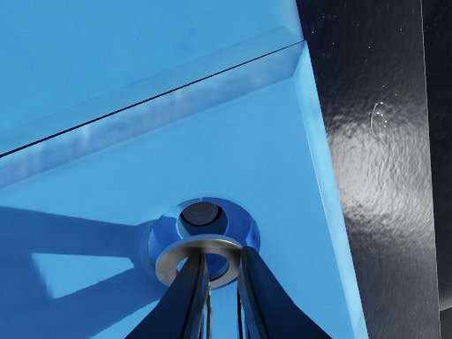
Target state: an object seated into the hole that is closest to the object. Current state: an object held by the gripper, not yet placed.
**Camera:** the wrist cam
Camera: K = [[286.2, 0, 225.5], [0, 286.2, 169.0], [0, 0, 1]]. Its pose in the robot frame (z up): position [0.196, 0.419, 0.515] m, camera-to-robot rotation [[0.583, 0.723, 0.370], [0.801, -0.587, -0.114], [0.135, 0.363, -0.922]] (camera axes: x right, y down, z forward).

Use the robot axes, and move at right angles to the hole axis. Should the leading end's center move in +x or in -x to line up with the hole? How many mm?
+x, 1 mm
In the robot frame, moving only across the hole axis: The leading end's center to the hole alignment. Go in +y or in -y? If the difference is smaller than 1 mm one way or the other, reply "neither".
+y
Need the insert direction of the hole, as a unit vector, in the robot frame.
[0.00, 0.00, -1.00]
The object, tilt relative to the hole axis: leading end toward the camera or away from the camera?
toward
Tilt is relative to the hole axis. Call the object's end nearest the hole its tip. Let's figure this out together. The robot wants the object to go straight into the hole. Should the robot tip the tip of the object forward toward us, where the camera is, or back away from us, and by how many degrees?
Back away from us, 18.2 degrees.
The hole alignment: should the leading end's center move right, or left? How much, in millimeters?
right, 2 mm
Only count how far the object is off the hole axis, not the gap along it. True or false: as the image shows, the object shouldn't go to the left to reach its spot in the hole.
True
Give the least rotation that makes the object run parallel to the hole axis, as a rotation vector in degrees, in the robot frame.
[-9, -16, 0]
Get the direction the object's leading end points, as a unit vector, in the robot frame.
[-0.27, 0.15, -0.95]
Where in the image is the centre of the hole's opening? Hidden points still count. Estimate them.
(205, 247)
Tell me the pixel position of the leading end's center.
(201, 261)
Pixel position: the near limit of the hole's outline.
(200, 197)
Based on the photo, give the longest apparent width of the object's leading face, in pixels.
90 px
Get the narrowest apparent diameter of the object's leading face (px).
50 px
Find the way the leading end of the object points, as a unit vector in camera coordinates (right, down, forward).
[-0.16, -0.63, 0.76]
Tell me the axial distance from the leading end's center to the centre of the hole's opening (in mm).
7 mm
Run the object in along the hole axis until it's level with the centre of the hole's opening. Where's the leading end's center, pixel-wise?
(200, 248)
